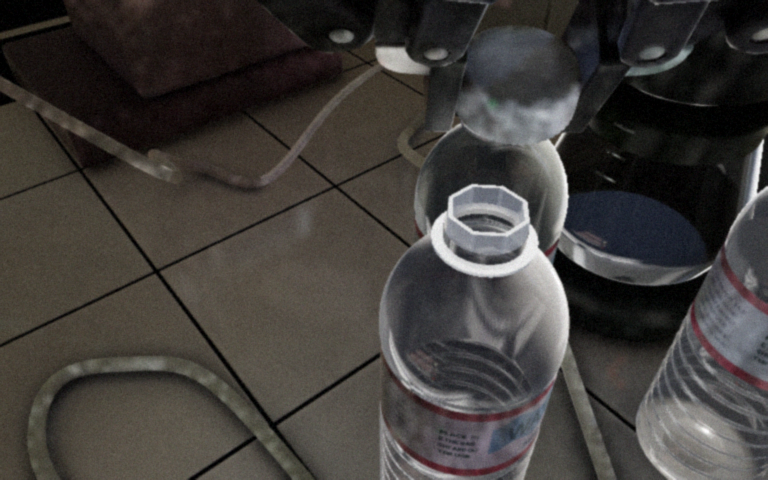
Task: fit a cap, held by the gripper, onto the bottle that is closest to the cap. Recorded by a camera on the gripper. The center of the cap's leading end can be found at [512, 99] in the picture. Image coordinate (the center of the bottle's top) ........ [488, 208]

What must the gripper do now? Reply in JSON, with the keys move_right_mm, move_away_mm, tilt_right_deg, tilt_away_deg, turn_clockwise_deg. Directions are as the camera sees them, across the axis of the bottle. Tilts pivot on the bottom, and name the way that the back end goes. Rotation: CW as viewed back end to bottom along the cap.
{"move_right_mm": -1.7, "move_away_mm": 1.9, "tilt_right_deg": -3, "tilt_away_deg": 14, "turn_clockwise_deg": 0}
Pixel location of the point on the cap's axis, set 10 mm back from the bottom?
[519, 68]
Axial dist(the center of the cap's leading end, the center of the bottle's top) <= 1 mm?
No
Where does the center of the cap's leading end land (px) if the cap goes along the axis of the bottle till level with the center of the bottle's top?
[493, 213]
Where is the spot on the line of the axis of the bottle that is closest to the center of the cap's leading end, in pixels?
[505, 95]
